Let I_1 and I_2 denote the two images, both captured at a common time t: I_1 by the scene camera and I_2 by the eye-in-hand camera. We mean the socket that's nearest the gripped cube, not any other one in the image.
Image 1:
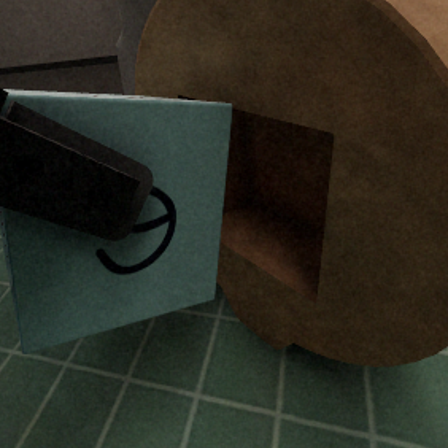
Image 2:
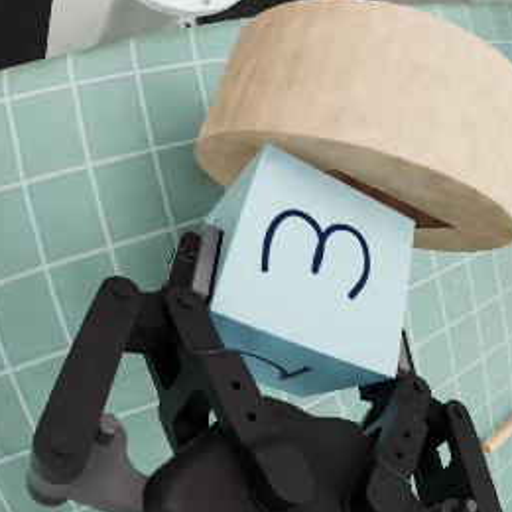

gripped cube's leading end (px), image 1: [175, 187]
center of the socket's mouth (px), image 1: [245, 197]
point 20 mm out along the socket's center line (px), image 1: [207, 221]
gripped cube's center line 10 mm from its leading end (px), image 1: [154, 189]
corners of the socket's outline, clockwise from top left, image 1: [177, 94], [334, 133], [316, 303], [200, 229]
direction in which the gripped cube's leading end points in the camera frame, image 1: [0.87, -0.13, 0.48]
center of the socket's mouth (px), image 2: [352, 205]
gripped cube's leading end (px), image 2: [302, 219]
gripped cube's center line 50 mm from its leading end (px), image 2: [275, 325]
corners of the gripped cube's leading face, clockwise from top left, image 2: [266, 141], [415, 220], [328, 273], [206, 217]
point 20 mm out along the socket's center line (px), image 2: [341, 246]
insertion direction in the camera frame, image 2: [0.26, -0.94, 0.21]
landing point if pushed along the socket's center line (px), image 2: [312, 185]
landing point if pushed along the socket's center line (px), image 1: [203, 171]
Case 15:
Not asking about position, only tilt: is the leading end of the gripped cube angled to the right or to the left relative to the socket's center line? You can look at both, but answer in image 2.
left
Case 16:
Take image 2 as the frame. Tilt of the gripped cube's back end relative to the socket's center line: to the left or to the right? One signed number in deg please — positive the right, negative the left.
2.1
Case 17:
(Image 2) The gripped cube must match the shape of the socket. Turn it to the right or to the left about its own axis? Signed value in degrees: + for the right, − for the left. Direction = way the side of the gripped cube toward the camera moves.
7.6
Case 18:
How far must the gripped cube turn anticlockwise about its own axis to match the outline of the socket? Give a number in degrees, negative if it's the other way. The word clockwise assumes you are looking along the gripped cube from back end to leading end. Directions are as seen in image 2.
-7.6
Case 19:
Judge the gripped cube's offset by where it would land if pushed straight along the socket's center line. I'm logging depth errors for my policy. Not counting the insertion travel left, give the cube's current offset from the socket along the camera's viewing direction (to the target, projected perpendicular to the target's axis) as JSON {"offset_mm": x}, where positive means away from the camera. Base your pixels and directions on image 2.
{"offset_mm": -15.3}
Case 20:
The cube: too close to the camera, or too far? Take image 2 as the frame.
Too close
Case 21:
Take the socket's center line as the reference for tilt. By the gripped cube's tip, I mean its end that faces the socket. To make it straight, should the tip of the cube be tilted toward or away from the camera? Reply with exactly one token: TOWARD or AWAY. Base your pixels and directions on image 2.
TOWARD
